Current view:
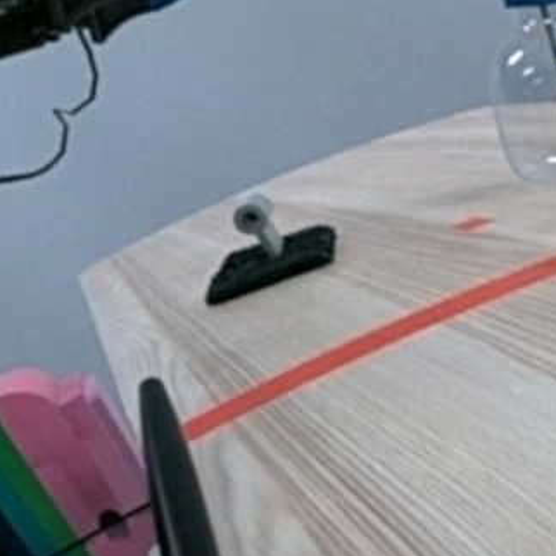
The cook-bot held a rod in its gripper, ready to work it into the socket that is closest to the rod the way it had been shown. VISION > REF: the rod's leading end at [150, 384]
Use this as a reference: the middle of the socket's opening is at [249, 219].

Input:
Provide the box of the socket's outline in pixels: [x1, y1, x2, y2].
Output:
[240, 211, 259, 228]

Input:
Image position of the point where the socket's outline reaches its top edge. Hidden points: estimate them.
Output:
[249, 211]

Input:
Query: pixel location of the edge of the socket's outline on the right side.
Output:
[259, 220]

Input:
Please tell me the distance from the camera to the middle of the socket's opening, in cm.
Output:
42.9 cm

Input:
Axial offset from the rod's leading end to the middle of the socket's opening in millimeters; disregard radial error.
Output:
Unclear from nearly end-on: probably 207 to 251 mm. A side view would help.

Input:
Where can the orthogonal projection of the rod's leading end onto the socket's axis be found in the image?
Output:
[136, 403]

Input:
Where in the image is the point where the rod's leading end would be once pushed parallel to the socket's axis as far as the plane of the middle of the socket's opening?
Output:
[257, 210]

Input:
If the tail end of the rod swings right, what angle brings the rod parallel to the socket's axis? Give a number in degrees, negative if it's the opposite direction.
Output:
-20

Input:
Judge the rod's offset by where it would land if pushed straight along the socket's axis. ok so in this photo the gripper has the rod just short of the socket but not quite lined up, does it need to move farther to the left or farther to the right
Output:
farther to the left

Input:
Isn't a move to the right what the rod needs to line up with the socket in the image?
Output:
No

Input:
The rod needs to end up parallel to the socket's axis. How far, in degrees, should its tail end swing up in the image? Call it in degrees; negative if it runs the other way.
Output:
1

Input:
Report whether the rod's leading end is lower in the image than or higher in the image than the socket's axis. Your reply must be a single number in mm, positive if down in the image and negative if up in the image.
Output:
-6

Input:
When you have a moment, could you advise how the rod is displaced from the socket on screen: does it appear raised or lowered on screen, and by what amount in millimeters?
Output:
Raised, 6 mm
